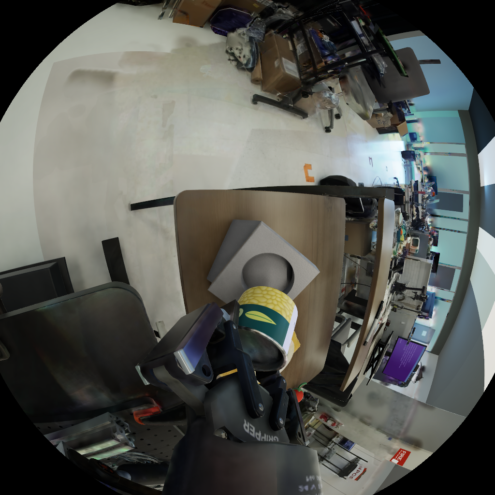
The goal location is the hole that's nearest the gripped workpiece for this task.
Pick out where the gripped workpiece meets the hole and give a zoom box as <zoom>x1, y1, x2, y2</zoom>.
<zoom>150, 220, 330, 400</zoom>
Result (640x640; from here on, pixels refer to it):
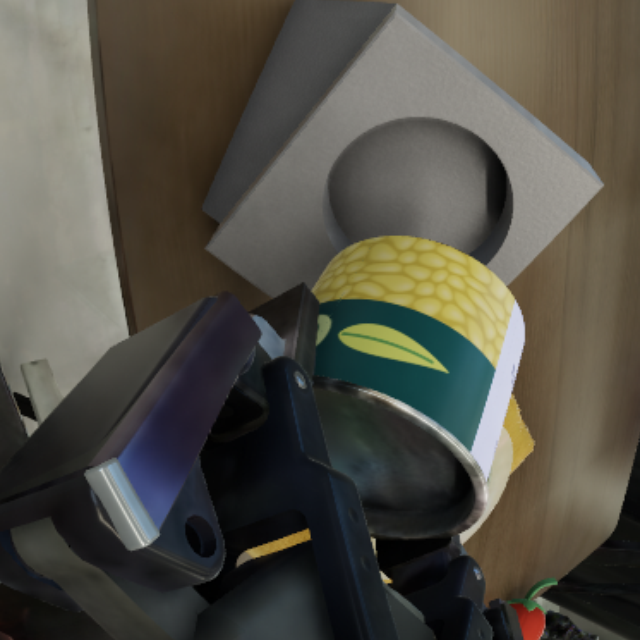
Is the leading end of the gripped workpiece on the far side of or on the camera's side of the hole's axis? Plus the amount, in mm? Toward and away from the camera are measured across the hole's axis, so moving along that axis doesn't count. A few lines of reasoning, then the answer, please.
Leading end at (418, 320), hole at (417, 209)
Gap along the axis ≈ 37.2 mm
Pushed straight in, it lands at (418, 261)
Its miss has a component of 52.2 px away from the camera
Scale that way ≈ 2.66 px/mm
Offset = 52.2 / 2.66 = 19.6 mm
Answer: Far side, 19.6 mm
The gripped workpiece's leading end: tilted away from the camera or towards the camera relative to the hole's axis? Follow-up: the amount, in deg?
Towards, 11°
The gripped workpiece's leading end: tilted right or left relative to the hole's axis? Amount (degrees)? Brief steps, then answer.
Leading end at (418, 320)
50 mm back along its center line: (359, 453)
If it were straight, that would be at (418, 435)
The difference has a component of 60.4 px left
At about 4.22 px/mm, that's 60.4 / 4.22 = 14.3 mm
Its back end leans asin(14.3 / 50) = 17° that way, so its leading end points right
Answer: Right, 17°
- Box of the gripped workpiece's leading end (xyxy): [319, 234, 524, 391]
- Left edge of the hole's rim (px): (322, 210)
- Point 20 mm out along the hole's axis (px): (418, 236)
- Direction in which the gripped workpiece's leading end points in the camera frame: [0.36, -0.42, 0.83]
